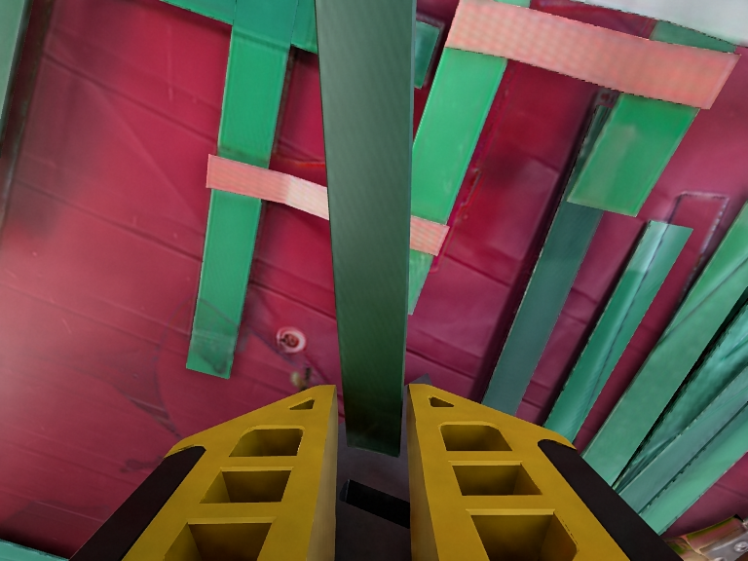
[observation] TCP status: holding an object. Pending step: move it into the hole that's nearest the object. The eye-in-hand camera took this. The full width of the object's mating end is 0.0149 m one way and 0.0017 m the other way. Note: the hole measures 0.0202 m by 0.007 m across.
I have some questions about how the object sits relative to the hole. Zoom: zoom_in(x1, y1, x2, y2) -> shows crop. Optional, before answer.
zoom_in(240, 241, 560, 561)
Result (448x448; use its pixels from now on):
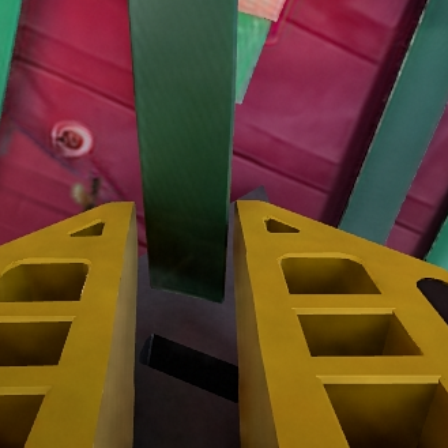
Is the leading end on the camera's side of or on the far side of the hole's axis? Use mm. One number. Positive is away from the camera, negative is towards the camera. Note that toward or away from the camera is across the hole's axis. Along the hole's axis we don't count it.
5
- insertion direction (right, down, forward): [-0.14, 0.91, 0.39]
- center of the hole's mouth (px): x=194, y=366
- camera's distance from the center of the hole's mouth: 11.6 cm
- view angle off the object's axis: 37 degrees
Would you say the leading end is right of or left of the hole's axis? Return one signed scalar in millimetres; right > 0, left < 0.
-4
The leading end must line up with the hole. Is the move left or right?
right
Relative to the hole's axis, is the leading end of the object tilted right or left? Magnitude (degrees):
9 degrees right
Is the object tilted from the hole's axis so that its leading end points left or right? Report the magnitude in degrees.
9 degrees right
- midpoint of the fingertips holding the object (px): x=185, y=218
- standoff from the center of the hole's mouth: 12 mm
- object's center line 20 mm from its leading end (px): x=182, y=214
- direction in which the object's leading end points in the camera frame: [0.04, 0.87, 0.50]
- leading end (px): x=186, y=294
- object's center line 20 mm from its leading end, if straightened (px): x=203, y=204
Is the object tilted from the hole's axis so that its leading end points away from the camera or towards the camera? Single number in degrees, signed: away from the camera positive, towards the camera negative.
8
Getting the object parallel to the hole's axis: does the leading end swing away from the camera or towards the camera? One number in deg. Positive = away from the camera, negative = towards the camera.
-8
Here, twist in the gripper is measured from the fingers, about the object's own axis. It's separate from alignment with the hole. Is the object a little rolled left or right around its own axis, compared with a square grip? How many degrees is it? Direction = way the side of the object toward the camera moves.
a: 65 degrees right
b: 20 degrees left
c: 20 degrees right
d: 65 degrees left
b
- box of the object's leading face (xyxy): [149, 280, 225, 308]
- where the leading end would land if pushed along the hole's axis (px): x=178, y=340
